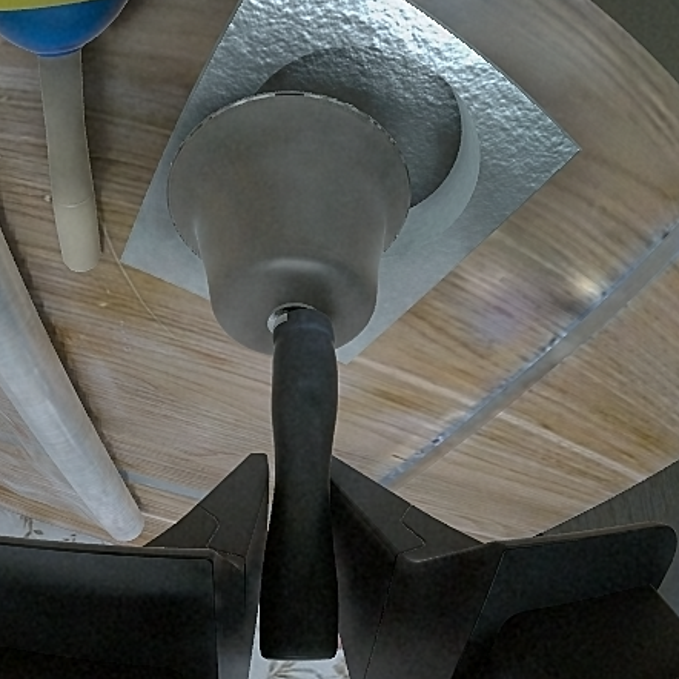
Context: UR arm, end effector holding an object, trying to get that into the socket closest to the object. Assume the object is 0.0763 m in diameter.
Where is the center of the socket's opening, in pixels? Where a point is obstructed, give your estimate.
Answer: x=359, y=163
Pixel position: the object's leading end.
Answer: x=289, y=200
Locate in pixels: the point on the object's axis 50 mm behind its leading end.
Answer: x=295, y=320
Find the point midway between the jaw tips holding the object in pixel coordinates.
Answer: x=284, y=474
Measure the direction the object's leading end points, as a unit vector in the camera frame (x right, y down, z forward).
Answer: [0.03, -0.88, 0.48]
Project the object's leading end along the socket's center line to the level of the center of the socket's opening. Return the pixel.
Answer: x=291, y=188
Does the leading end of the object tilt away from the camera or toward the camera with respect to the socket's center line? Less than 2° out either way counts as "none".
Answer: toward
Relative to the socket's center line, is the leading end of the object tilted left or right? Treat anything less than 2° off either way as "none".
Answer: left
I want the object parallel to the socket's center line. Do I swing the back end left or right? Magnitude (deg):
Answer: left, 6°
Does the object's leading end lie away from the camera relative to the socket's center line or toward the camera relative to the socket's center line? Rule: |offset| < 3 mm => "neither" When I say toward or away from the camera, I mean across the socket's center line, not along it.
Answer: away
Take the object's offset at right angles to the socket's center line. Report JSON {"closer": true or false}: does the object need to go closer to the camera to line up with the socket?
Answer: {"closer": true}
